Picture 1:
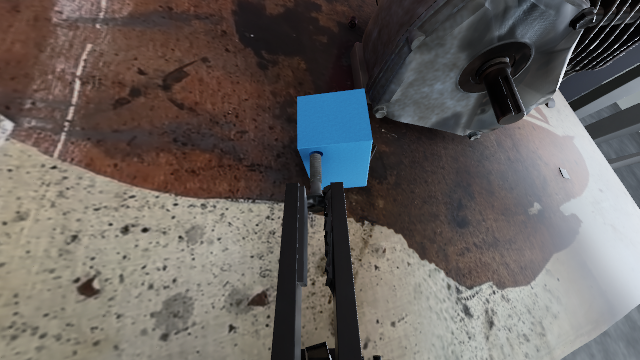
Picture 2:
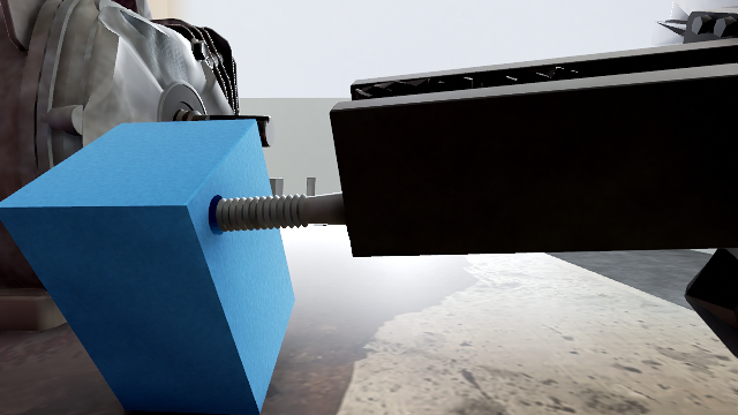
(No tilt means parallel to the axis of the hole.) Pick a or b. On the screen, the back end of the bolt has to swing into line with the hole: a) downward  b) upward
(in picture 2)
a
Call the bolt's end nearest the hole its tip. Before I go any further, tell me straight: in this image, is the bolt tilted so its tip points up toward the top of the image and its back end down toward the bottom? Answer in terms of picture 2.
No
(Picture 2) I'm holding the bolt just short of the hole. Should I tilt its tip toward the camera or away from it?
Toward the camera.
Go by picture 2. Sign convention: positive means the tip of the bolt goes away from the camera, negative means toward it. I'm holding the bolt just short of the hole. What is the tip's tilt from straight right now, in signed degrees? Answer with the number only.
3
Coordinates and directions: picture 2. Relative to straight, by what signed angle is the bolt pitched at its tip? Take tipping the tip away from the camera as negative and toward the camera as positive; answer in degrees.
-3°
